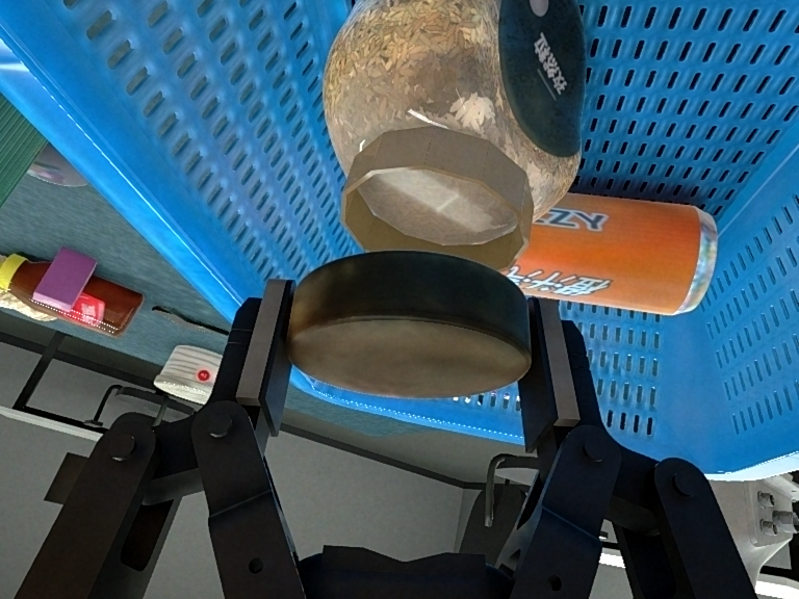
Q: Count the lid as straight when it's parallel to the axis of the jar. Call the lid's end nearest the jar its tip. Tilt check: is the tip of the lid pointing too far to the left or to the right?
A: left
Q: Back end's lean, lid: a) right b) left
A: a
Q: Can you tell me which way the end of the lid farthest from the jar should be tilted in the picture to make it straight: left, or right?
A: Left
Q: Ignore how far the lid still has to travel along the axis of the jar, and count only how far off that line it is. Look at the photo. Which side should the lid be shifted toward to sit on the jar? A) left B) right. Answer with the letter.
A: B
